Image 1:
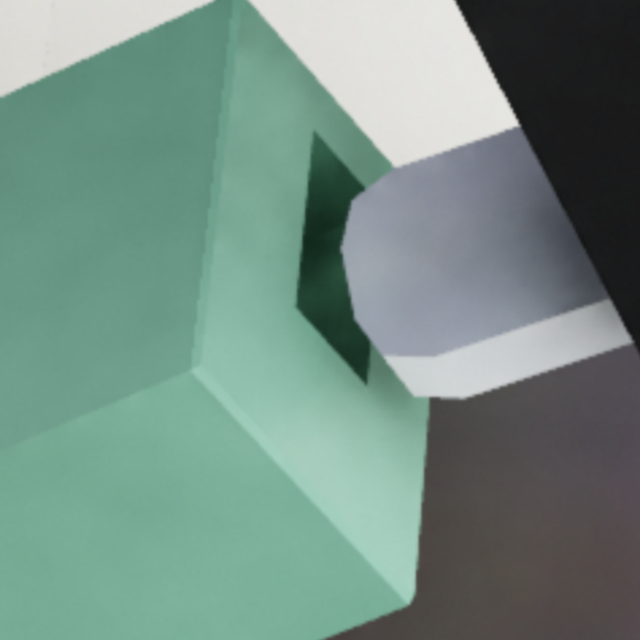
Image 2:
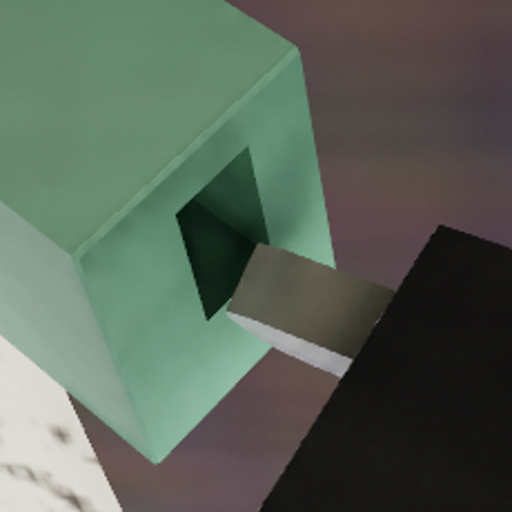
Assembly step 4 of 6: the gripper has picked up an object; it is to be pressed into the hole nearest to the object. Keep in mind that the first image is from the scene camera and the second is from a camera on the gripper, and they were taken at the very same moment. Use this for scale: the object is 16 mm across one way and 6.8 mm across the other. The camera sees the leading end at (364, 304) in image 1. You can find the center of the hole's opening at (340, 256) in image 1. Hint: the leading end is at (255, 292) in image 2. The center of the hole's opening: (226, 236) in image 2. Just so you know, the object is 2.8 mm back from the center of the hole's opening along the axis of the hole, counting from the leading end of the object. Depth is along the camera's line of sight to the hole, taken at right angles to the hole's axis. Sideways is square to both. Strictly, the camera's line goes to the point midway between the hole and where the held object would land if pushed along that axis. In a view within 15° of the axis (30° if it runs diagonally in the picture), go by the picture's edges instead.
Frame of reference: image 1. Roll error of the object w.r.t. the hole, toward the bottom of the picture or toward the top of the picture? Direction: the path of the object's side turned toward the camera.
Down

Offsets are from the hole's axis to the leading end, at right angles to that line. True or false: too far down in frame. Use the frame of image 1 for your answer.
True
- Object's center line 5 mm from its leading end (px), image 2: (300, 310)

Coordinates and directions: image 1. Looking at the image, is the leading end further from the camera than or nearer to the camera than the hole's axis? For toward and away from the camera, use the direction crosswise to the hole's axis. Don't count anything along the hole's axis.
Nearer

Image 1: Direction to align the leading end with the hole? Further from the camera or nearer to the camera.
Further

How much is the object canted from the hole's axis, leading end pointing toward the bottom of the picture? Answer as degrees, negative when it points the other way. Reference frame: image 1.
-4

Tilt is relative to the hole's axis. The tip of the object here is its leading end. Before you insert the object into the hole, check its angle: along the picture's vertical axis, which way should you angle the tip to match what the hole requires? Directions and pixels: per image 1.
Down

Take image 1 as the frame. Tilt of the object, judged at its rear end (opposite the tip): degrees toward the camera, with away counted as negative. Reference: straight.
-13°

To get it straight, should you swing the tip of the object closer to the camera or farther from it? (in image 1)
farther
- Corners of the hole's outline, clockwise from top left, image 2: (175, 214), (248, 145), (272, 256), (207, 322)
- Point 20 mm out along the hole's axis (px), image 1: (573, 156)
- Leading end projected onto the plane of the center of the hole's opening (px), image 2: (234, 276)
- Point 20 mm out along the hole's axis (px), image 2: (394, 357)
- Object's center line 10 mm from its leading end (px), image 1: (494, 261)
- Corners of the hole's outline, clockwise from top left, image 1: (313, 129), (382, 207), (367, 386), (295, 307)
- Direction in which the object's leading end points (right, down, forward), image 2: [-0.85, -0.26, 0.46]
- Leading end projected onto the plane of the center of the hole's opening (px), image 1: (331, 318)

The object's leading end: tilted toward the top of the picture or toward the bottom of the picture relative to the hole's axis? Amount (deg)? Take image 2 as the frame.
Down, 13°

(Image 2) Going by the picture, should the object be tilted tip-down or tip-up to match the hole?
tip-up
